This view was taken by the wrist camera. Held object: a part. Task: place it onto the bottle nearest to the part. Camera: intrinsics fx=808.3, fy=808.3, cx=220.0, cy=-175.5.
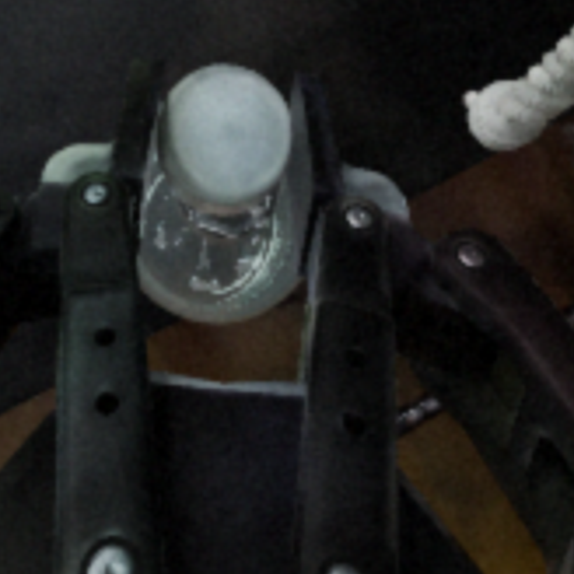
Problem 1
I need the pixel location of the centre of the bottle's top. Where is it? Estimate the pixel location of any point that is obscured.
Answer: (230, 175)
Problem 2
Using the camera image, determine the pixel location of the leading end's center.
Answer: (222, 144)
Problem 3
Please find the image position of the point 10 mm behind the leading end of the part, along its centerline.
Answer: (225, 132)
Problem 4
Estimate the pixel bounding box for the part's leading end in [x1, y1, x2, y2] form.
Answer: [157, 79, 287, 215]
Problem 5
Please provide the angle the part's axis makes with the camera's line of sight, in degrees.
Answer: 14°
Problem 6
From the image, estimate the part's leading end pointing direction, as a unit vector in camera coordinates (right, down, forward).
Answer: [-0.06, 0.58, 0.81]
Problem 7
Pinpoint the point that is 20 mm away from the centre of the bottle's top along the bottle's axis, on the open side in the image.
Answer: (235, 164)
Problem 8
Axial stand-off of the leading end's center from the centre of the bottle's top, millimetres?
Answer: Can't tell exactly when looking along the axis: probably 0 to 19 mm. A look from the side would settle it.
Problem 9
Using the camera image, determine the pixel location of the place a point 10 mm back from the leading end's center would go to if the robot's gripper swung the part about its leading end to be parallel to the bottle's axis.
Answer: (224, 137)
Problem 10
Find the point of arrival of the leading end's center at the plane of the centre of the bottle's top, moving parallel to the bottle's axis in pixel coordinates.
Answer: (221, 146)
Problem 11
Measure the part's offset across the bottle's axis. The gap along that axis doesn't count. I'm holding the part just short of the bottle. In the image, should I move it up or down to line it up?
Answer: down
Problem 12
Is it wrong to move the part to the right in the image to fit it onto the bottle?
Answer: No
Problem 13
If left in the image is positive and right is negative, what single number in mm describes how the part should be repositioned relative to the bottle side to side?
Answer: -1.9 mm
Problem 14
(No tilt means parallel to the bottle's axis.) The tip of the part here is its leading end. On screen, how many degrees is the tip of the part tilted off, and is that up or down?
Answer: 6°, down
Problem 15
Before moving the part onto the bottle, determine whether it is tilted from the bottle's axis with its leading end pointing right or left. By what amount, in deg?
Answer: left, 1°
